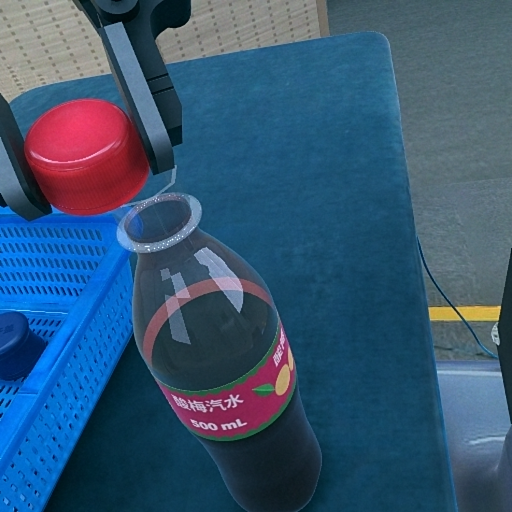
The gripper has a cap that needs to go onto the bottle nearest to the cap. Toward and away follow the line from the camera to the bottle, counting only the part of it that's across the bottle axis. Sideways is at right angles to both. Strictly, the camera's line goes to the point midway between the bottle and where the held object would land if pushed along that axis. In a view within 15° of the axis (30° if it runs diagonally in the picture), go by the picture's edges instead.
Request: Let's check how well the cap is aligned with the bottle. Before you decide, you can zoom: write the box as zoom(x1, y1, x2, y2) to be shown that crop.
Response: zoom(0, 30, 240, 270)
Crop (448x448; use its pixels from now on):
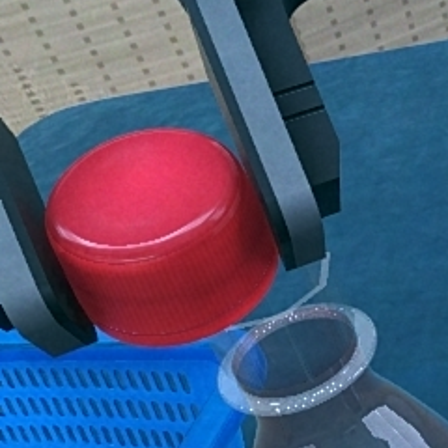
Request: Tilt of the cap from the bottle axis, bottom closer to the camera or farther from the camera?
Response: Farther
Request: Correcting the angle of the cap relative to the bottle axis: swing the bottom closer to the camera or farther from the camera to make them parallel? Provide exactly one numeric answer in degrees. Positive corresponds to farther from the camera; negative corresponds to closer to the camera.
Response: -15
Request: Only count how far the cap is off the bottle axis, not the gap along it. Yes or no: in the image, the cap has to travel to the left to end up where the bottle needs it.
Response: No
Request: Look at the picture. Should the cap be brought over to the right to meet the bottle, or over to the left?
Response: right
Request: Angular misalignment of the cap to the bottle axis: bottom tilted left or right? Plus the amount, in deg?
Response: 2° left
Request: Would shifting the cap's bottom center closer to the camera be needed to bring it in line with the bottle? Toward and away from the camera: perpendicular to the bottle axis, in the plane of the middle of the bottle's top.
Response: No
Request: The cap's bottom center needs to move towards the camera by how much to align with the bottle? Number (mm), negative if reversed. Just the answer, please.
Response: -8
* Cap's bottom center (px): (181, 271)
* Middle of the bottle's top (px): (263, 283)
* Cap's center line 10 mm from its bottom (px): (159, 226)
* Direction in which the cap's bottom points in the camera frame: [0.07, 0.55, 0.83]
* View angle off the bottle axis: 60°
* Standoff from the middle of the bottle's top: 13 mm
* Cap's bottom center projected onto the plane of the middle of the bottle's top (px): (213, 332)
